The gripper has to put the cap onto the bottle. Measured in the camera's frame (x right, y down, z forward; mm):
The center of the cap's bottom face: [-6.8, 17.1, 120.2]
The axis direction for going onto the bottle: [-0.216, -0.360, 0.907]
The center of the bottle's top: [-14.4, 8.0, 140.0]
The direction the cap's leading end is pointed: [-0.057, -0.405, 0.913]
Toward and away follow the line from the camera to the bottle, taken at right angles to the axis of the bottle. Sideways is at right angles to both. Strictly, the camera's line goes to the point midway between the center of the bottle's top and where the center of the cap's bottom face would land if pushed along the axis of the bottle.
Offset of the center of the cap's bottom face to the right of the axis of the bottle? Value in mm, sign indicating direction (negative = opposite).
2.3
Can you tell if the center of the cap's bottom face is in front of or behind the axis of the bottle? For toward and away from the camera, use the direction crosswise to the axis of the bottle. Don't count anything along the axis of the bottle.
Behind
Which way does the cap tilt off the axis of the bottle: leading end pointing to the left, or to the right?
Right
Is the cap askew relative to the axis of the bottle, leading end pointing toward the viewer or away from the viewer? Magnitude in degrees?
0°
